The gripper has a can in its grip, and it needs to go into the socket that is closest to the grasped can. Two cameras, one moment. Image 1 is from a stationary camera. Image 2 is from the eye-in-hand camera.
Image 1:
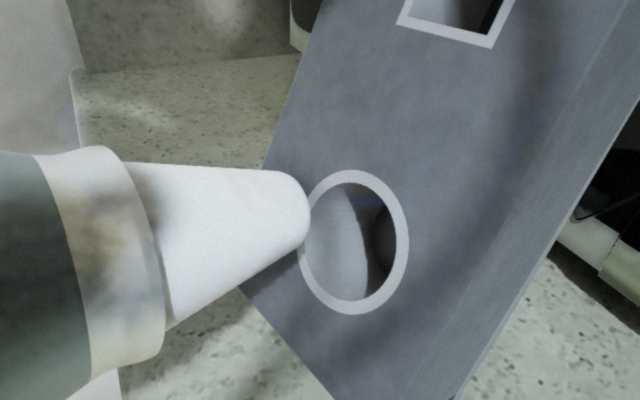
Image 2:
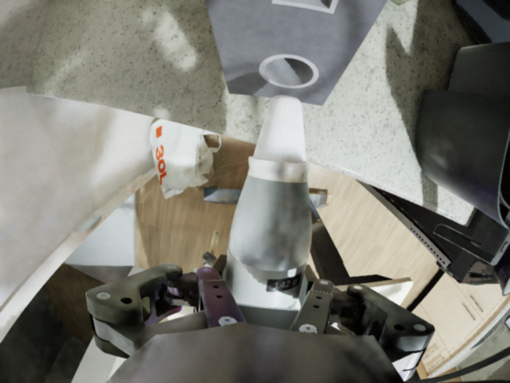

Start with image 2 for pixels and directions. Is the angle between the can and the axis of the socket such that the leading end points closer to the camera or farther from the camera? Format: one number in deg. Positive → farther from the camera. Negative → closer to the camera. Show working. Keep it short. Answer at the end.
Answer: If it were straight, the can would be seen about 61° from end-on
It's seen about 77° from end-on
Its back end leans 77 - 61 = 16° farther from the camera, so its leading end points closer to the camera
Answer: -16

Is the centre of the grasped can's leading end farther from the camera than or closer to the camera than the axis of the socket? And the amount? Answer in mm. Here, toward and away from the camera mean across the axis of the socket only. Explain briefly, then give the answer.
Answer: Image 2: leading end at (286, 97), socket at (288, 72)
Image 1: leading end at (292, 208), socket at (345, 241)
Let g be the gap along the axis, d the offset away from image 2's camera, and s the offset to the right in image 2
s ≈ -0.1 mm
In image 2 it looks 14.9 mm out along the axis: 0.82 g + 0.58 d = 14.9
In image 1 it looks -7.9 mm across the axis (down is positive): 0.88 d + 0.47 s = -7.9
Solving: g = 24.5 mm, d = -8.9 mm
Answer: closer, 8.9 mm
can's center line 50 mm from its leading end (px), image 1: (36, 275)
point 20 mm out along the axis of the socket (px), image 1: (294, 242)
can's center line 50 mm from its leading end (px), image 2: (277, 180)
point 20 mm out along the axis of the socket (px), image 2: (286, 98)
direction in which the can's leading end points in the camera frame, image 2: [0.10, -0.97, -0.21]
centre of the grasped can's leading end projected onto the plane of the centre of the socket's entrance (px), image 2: (289, 65)
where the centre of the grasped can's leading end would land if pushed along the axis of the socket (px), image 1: (356, 212)

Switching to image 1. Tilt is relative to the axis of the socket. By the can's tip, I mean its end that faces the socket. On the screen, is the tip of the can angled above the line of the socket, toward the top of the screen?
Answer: Yes

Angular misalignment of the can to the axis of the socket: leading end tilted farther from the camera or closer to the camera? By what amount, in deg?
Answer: closer, 7°

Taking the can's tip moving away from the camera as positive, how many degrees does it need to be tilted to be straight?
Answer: 7°
